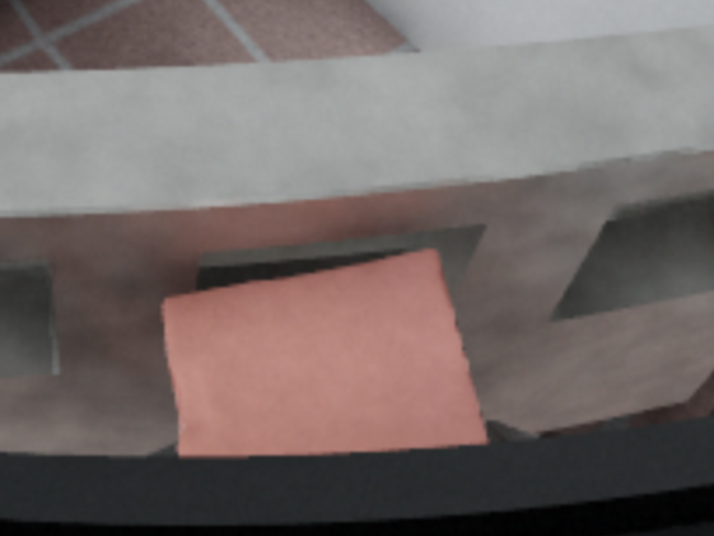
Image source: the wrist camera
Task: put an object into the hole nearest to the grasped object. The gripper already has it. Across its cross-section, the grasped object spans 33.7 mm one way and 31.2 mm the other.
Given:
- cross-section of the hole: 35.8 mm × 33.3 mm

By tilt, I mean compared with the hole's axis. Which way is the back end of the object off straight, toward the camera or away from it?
Toward the camera, by 2.6°.

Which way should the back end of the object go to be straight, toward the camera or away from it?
Away from the camera, by 2.6°.

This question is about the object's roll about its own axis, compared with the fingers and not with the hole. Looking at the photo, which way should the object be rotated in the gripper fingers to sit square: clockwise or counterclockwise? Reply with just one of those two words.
clockwise

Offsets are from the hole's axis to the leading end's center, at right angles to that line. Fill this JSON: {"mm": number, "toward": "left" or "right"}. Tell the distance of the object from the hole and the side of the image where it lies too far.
{"mm": 3.0, "toward": "left"}

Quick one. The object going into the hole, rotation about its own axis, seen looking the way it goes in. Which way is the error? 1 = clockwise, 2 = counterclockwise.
2

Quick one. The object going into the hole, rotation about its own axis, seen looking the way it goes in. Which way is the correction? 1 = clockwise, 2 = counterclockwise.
1

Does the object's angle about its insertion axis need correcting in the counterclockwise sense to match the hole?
No.
